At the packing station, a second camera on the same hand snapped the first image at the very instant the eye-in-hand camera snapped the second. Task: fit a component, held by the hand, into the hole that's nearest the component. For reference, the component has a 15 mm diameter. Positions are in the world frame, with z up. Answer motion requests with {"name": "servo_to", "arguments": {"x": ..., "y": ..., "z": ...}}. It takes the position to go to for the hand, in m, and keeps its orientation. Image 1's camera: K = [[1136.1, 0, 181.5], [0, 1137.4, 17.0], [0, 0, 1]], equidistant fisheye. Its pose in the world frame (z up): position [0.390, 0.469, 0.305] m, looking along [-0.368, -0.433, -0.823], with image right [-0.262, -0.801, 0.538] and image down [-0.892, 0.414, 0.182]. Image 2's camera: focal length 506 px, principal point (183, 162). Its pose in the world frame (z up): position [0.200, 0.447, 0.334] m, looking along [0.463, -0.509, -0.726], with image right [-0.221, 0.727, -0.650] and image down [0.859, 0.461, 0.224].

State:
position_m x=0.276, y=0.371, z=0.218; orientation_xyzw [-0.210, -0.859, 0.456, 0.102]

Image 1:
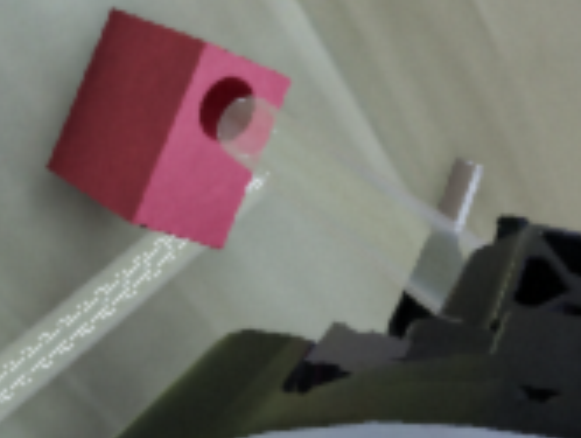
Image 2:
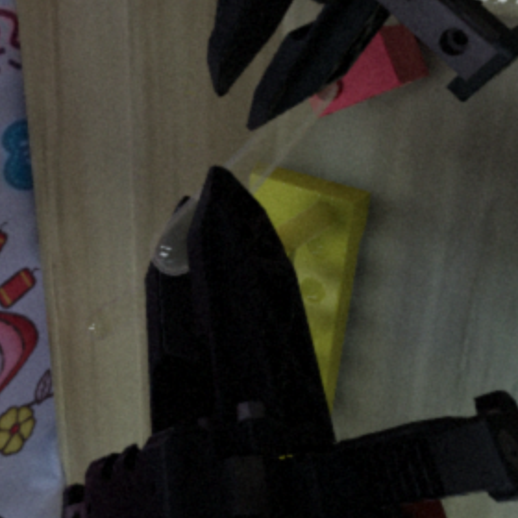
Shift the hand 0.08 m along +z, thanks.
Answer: {"name": "servo_to", "arguments": {"x": 0.276, "y": 0.371, "z": 0.298}}
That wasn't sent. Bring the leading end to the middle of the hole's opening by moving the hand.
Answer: {"name": "servo_to", "arguments": {"x": 0.277, "y": 0.369, "z": 0.207}}
